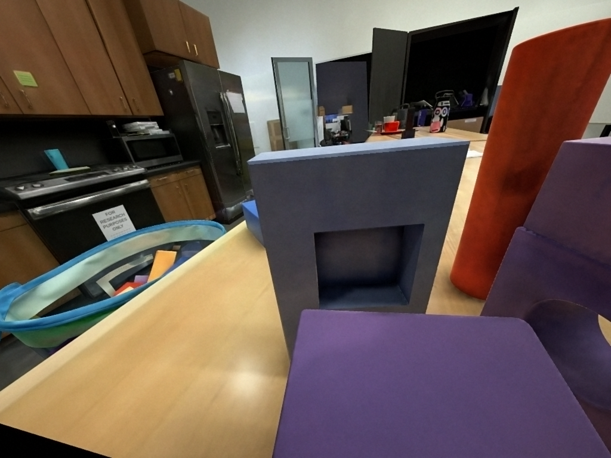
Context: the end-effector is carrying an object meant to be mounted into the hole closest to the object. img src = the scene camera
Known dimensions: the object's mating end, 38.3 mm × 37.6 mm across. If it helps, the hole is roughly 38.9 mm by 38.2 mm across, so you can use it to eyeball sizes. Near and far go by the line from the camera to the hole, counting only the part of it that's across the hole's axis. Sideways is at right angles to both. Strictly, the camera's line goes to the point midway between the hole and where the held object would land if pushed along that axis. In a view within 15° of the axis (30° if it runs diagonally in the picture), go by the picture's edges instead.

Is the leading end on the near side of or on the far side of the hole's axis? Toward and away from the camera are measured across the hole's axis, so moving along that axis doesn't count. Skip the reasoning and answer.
Near side
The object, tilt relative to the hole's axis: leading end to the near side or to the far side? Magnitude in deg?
11 degrees to the near side
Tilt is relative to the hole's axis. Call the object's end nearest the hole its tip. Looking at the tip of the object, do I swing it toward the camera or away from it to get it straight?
Away
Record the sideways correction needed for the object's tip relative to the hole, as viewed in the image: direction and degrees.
Left, 15°
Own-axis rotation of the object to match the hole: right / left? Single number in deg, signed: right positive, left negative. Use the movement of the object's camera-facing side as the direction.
8
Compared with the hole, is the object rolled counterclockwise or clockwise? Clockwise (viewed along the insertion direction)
Counterclockwise
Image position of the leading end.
(394, 346)
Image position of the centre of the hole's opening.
(365, 272)
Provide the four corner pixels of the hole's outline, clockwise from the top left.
(312, 231), (425, 223), (408, 305), (319, 309)
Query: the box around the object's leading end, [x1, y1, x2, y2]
[300, 304, 525, 378]
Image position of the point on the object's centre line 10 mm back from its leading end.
(400, 398)
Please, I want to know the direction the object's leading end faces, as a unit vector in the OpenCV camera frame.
[0.17, -0.68, 0.72]
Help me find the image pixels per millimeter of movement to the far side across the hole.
2.0
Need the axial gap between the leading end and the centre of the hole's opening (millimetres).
31
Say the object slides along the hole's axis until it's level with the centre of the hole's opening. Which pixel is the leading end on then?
(363, 266)
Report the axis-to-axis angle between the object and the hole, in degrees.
18
